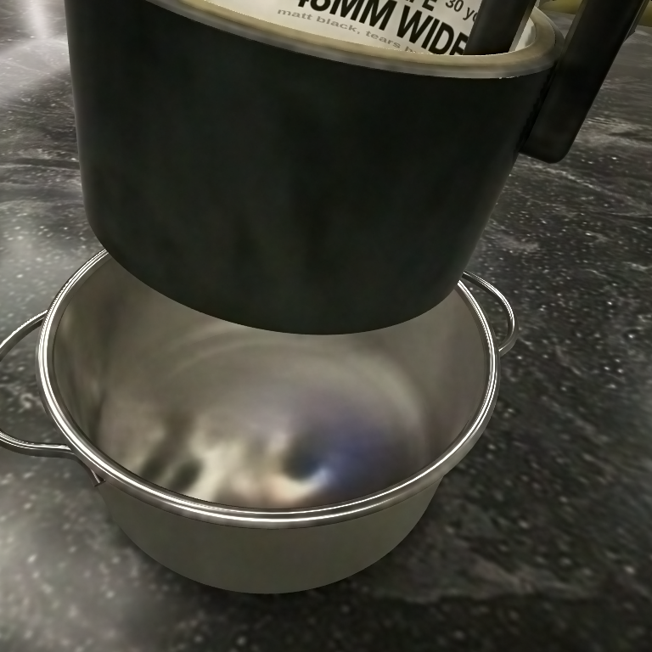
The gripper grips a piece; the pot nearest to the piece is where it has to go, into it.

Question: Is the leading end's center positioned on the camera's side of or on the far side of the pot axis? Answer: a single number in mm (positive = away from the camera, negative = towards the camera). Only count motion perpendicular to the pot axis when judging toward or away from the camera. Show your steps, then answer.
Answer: Leading end at [286, 201], pot at [278, 317]
Gap along the axis ≈ 36.4 mm
Pushed straight in, it lands at [280, 318]
Its miss has a component of 0.9 px towards the camera
Scale that way ≈ 2.39 px/mm
Offset = 0.9 / 2.39 = 0.4 mm
Final answer: -0.4

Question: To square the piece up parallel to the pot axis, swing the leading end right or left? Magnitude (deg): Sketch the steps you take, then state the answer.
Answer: Leading end at [286, 201]
30 mm back along its center line: [310, 71]
If it were straight, that would be at [292, 67]
The difference has a component of 17.7 px right
At about 5.06 px/mm, that's 17.7 / 5.06 = 3.5 mm
Its back end leans asin(3.5 / 30) = 7° that way, so its leading end points left
Final answer: right, 7 degrees

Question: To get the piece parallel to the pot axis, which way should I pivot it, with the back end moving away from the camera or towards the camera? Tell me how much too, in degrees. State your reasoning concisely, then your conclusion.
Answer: If it were straight, the piece would be seen about 60° from end-on
It's seen about 58° from end-on
Its back end leans 60 - 58 = 2° towards the camera, so its leading end points away from the camera
Final answer: away, 2 degrees
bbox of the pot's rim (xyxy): [49, 207, 487, 507]
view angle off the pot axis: 49 degrees
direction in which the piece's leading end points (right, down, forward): [-0.21, 0.70, 0.68]
